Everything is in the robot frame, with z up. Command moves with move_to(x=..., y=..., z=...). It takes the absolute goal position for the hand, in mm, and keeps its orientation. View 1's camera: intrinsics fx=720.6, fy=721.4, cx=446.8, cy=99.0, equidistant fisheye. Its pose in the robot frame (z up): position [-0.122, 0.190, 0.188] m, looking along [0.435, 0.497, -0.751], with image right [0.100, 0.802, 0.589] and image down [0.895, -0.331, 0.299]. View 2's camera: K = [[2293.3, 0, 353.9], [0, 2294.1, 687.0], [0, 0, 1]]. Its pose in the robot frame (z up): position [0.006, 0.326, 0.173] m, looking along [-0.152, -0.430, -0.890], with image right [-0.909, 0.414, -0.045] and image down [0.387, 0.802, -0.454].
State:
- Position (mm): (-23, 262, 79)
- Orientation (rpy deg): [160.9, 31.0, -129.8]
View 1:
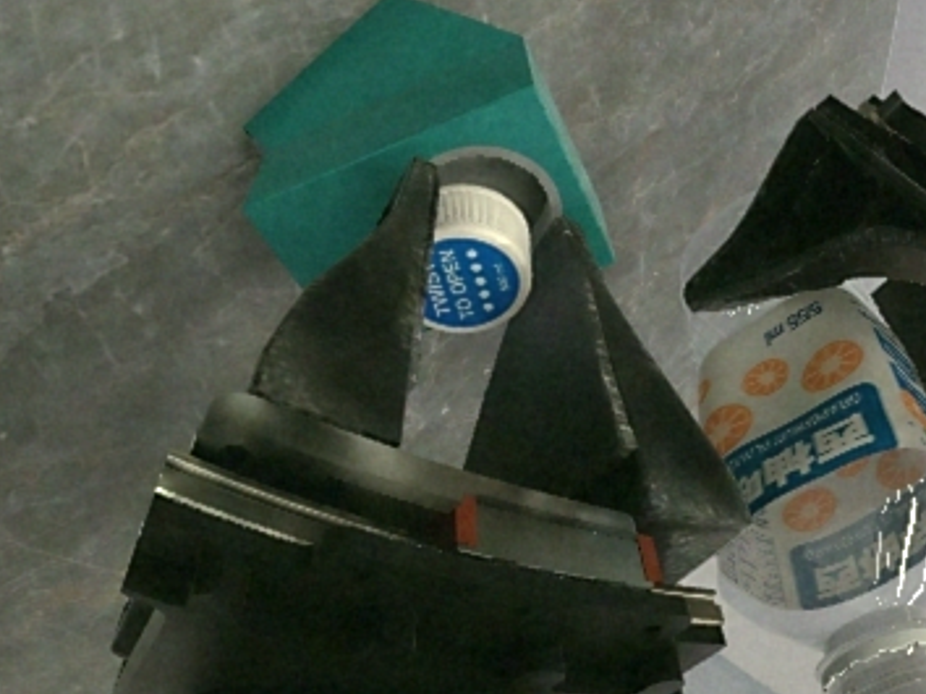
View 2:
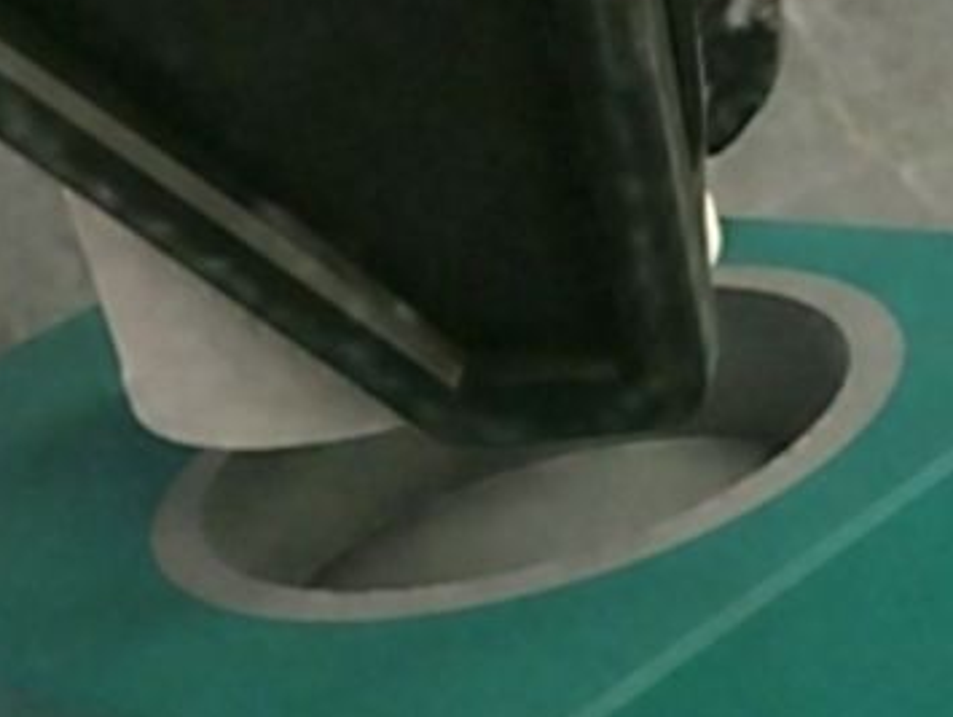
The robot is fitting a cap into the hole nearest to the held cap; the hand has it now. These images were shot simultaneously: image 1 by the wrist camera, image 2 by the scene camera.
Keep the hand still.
move_to(x=-23, y=262, z=79)
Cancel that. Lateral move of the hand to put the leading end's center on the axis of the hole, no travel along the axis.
move_to(x=-25, y=265, z=82)
